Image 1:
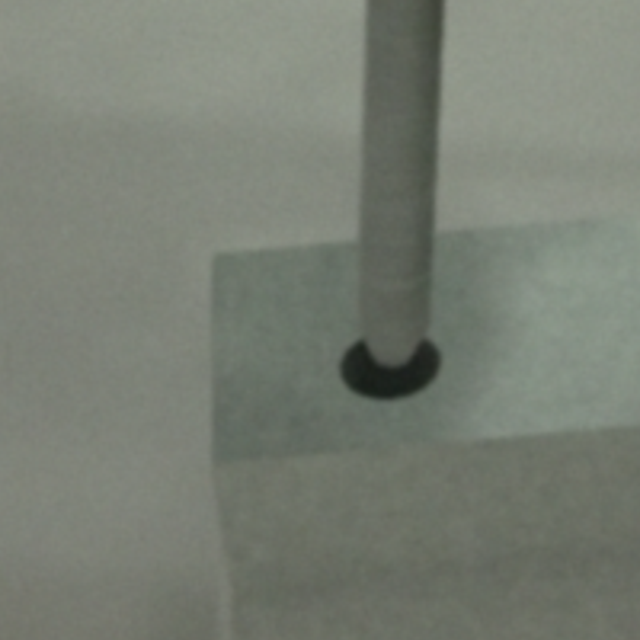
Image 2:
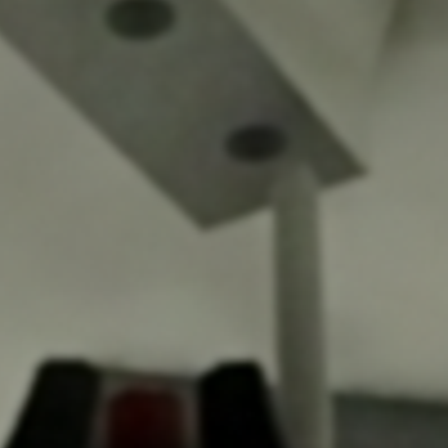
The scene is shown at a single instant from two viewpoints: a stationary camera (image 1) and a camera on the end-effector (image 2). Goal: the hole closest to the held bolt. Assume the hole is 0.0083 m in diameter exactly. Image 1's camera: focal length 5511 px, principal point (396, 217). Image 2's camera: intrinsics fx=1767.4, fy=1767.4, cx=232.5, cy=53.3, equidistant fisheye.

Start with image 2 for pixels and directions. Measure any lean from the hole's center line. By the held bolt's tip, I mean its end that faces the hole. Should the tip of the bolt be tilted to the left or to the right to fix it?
The tip should be tilted to the left.
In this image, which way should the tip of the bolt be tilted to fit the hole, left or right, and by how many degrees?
Left, 3 degrees
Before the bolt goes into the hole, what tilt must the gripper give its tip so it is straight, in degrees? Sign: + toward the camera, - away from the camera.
+7°
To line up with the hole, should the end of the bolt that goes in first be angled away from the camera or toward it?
toward
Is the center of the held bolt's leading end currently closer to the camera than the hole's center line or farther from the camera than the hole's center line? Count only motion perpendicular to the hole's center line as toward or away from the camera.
Closer
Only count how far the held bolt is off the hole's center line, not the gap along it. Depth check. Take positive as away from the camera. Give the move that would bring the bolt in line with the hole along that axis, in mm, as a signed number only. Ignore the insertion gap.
+2.6
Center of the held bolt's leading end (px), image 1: (391, 356)
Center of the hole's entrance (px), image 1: (390, 364)
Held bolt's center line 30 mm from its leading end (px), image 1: (402, 68)
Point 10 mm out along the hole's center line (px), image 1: (377, 273)
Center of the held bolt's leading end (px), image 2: (294, 165)
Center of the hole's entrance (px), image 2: (256, 144)
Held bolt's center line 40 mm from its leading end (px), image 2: (303, 433)
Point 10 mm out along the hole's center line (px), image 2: (261, 209)
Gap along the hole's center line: 5.6 mm
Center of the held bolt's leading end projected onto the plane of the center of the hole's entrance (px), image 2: (290, 128)
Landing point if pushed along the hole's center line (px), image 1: (398, 407)
